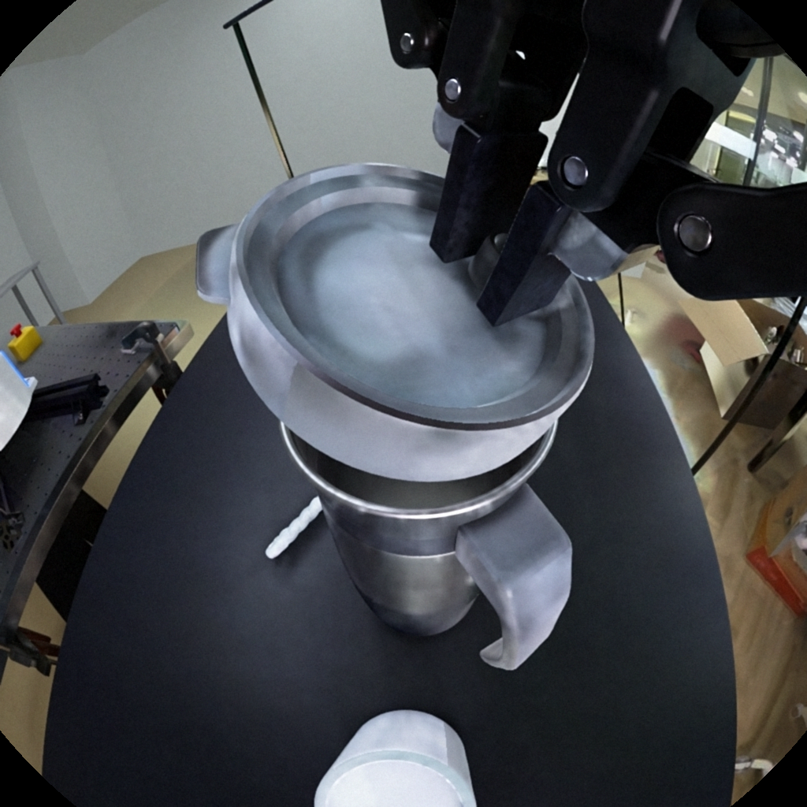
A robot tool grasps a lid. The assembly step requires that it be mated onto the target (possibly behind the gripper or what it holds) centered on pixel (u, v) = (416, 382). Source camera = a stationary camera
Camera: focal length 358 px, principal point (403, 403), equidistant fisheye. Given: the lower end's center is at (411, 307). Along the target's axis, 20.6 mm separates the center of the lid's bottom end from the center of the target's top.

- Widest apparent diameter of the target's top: 284 px
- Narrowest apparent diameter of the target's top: 211 px
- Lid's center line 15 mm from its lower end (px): (429, 266)
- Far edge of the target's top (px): (413, 304)
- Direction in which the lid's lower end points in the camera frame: [-0.27, 0.45, 0.85]
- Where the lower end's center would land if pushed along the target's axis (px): (413, 364)

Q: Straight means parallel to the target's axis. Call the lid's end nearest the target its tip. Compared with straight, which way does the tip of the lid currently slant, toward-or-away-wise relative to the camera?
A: Away from the camera

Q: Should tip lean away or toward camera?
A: toward

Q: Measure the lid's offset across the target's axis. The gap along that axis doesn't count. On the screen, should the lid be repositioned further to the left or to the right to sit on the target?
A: It should be repositioned further to the right.

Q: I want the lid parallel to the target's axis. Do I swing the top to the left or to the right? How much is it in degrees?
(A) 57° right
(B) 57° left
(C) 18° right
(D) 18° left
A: D

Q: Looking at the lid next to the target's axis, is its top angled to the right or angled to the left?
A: Right

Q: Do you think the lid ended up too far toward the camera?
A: No

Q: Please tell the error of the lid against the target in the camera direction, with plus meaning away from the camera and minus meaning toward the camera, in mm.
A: +7.8 mm
